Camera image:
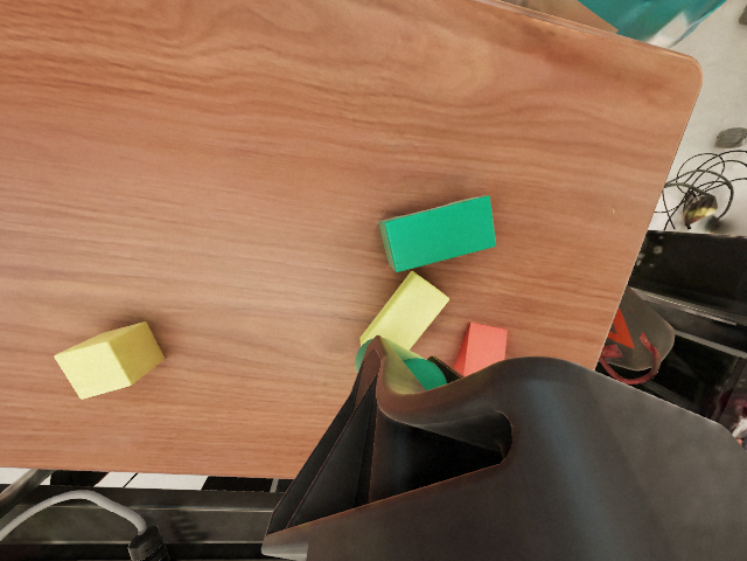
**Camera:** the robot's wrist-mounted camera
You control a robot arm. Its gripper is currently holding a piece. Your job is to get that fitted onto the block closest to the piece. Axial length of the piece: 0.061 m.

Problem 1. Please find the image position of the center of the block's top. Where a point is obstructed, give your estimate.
(405, 323)

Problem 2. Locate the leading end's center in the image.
(378, 361)

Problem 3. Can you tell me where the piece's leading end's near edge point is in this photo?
(369, 339)

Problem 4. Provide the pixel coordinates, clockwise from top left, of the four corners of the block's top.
(416, 274), (451, 299), (394, 369), (359, 347)

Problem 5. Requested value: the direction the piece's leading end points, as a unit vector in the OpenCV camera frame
[-0.23, 0.04, 0.97]

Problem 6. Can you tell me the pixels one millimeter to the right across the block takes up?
1.5

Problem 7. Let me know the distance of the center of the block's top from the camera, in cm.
17.4 cm

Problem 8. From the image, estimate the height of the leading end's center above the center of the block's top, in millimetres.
9.4

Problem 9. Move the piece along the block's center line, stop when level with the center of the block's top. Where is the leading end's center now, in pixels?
(376, 353)

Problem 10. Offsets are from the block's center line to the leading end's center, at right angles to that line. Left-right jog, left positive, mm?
-24.1 mm

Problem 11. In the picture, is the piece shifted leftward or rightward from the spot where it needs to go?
It's shifted leftward.

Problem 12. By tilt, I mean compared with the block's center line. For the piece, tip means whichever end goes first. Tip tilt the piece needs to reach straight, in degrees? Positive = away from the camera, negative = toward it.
-12°

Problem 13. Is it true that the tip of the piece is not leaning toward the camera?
Yes

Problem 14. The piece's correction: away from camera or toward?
Toward the camera.

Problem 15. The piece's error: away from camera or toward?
Away from the camera.
